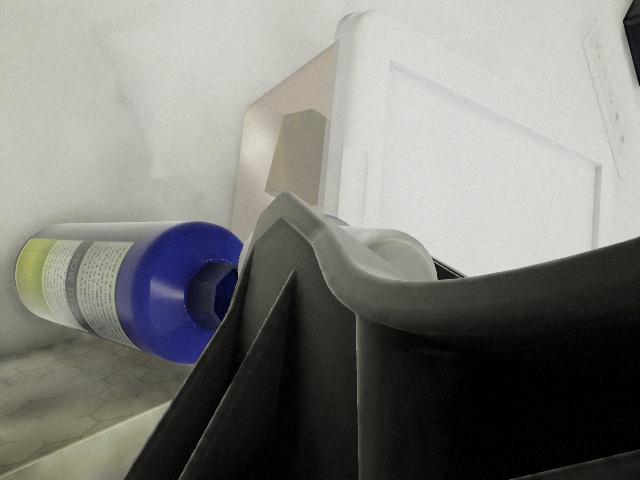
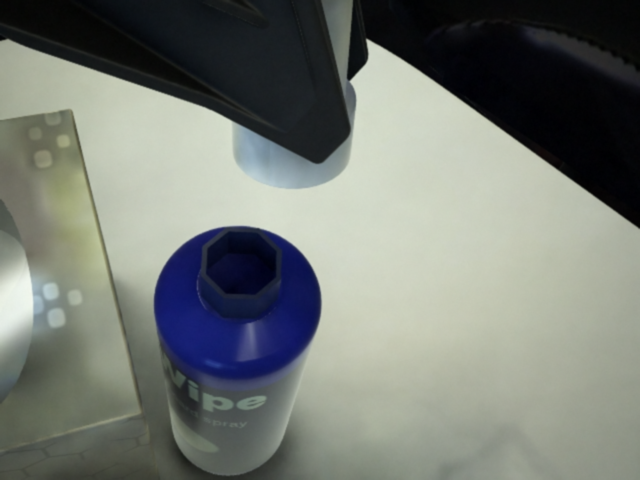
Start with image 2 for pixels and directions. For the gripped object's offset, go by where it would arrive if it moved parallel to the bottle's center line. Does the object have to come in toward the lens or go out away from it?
in
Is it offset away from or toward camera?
Away
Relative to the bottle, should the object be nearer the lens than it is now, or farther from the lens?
Nearer
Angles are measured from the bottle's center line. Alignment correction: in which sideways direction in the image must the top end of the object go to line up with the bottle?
Right
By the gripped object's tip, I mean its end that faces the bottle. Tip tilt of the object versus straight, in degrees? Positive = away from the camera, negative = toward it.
-16°
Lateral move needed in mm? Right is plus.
-9.6 mm
